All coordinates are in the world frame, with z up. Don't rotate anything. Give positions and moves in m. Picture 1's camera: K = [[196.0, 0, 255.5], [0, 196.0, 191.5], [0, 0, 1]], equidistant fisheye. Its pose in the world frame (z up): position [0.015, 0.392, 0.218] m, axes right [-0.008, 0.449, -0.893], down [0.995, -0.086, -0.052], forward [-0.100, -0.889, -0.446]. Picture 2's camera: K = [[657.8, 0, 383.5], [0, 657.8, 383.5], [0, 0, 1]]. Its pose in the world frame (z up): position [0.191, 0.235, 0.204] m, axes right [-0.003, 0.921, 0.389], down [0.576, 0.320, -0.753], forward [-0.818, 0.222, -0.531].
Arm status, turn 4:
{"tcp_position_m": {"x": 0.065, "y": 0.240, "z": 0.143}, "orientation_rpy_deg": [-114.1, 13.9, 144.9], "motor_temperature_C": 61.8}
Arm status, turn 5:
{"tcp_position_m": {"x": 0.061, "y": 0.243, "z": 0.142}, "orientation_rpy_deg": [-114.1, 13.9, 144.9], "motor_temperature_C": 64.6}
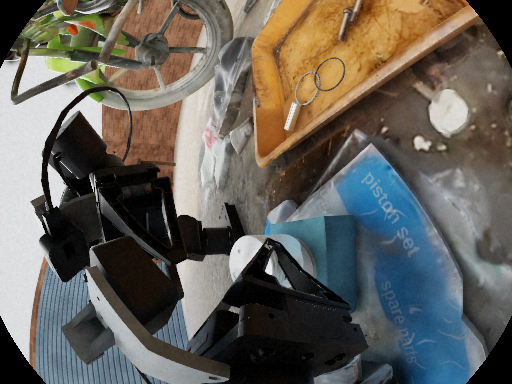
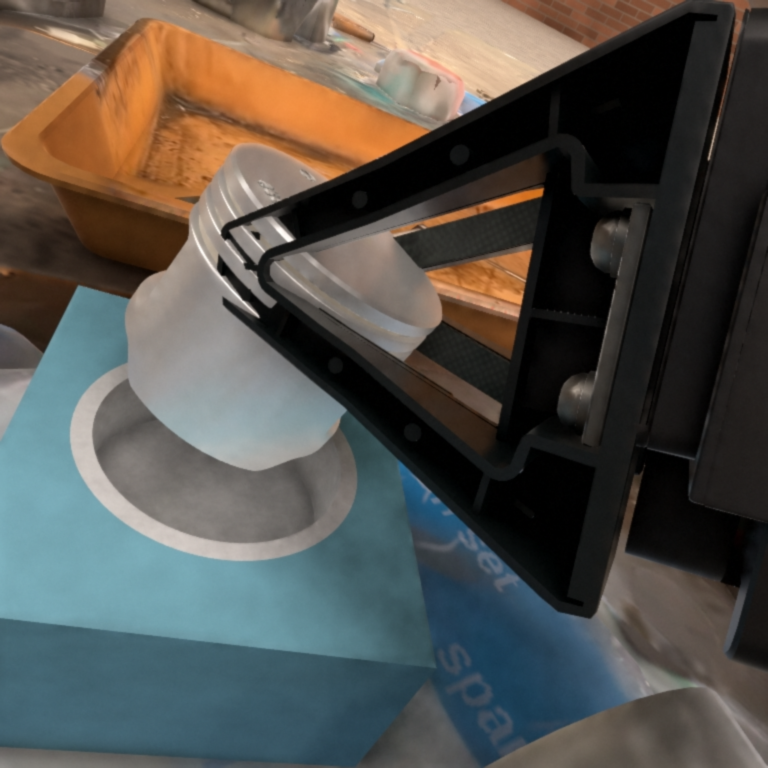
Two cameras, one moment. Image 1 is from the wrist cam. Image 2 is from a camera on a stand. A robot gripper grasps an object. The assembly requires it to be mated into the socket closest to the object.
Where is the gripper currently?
{"x": 0.061, "y": 0.243, "z": 0.142}
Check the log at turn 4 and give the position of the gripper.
{"x": 0.065, "y": 0.240, "z": 0.143}
